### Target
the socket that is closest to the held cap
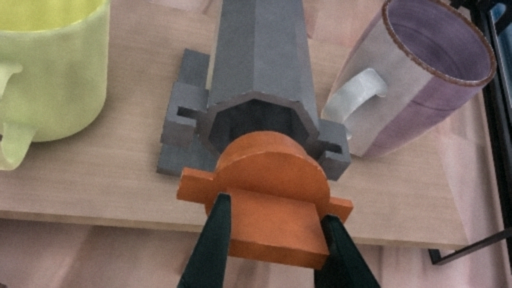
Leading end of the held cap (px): [262, 167]
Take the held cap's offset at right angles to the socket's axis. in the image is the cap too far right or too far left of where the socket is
too far right
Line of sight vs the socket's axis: 47 degrees
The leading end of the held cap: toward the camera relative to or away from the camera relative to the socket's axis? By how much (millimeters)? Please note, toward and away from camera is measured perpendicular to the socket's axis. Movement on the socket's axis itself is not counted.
Away, 4.8 mm
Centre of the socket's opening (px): [258, 137]
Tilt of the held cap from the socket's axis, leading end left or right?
Left
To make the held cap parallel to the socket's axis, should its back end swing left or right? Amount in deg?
Left, 5 degrees
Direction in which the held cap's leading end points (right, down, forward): [-0.08, -0.55, 0.83]
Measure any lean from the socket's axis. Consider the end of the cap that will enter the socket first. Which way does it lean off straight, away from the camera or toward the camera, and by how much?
Away from the camera, 14°
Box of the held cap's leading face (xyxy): [217, 129, 306, 201]
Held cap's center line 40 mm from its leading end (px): [273, 240]
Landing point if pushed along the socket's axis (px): [262, 144]
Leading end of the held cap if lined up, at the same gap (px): [257, 160]
